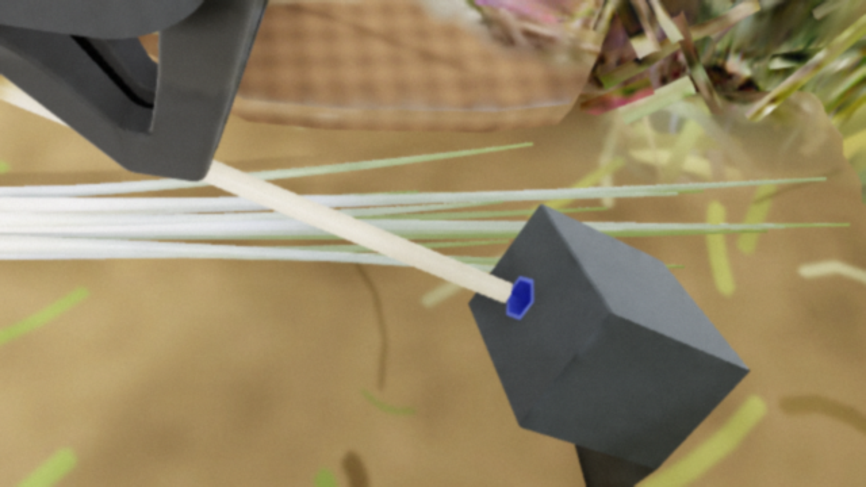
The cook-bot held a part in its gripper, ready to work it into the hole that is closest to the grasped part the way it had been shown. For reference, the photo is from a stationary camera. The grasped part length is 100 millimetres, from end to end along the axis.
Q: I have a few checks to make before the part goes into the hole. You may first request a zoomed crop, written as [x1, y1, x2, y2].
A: [370, 190, 560, 380]
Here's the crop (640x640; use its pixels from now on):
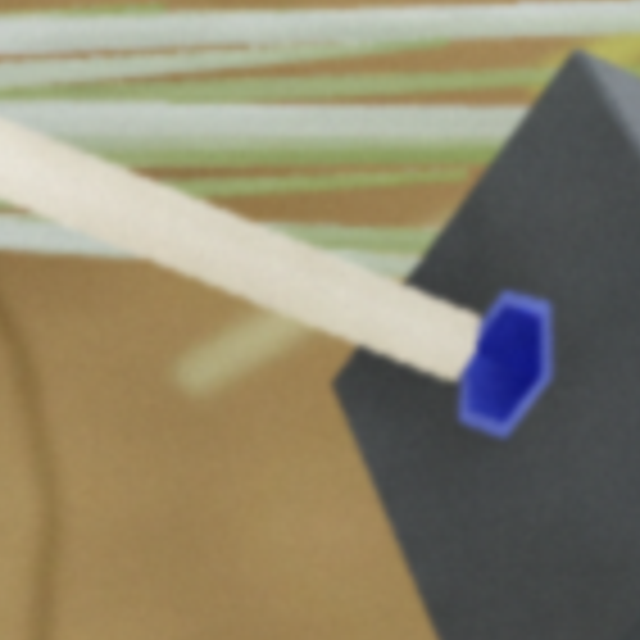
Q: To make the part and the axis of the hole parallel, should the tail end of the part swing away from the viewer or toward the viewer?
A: toward
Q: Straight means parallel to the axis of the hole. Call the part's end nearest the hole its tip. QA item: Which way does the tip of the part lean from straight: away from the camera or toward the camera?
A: The tip leans 9° toward the camera.
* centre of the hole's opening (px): (505, 363)
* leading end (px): (459, 347)
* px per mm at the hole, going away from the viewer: 9.1
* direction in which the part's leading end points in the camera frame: [0.88, 0.37, 0.30]
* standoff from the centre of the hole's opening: 3 mm
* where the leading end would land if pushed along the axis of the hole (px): (504, 364)
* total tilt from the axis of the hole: 9°
